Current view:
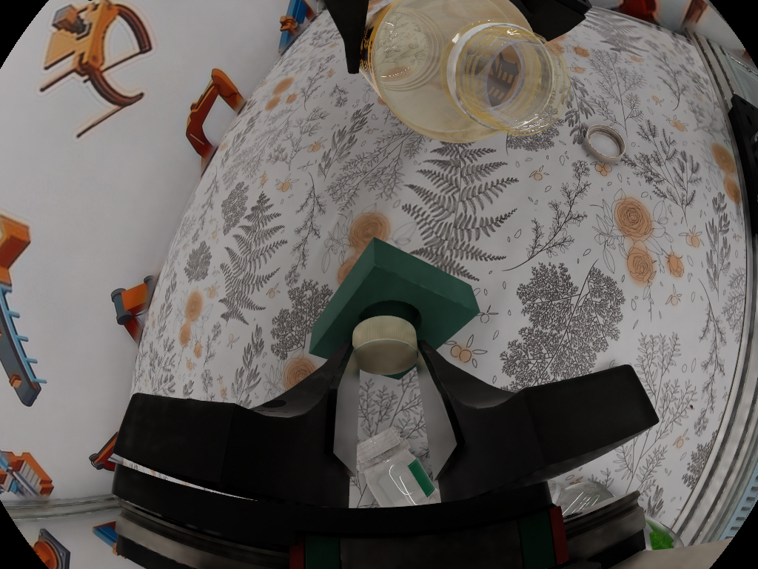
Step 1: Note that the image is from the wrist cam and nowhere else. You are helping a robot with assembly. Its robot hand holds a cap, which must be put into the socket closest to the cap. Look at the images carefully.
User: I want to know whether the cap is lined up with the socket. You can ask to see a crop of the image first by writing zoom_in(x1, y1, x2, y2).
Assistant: zoom_in(310, 260, 440, 390)
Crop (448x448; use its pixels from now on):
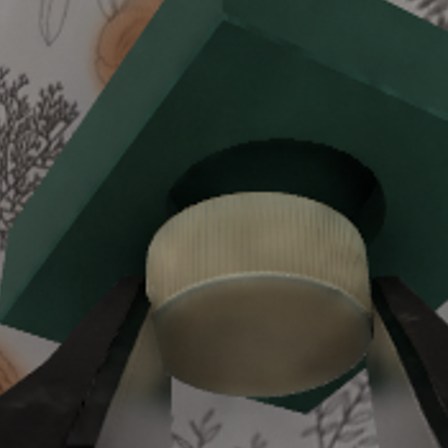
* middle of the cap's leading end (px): (256,262)
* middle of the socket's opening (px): (275,217)
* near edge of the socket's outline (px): (271,139)
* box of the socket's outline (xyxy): [163, 139, 385, 284]
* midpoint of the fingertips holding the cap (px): (257,268)
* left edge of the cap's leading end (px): (148,267)
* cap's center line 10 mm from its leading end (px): (258,322)
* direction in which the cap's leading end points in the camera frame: [-0.01, -0.68, 0.73]
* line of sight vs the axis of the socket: 50°
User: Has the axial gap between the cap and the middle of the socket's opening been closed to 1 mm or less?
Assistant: no
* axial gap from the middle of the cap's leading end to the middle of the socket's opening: 4.6 mm
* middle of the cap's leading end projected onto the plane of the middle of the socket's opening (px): (255,237)
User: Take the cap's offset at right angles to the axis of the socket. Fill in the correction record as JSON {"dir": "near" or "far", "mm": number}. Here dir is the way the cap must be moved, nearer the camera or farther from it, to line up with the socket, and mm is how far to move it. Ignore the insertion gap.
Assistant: {"dir": "near", "mm": 4.2}
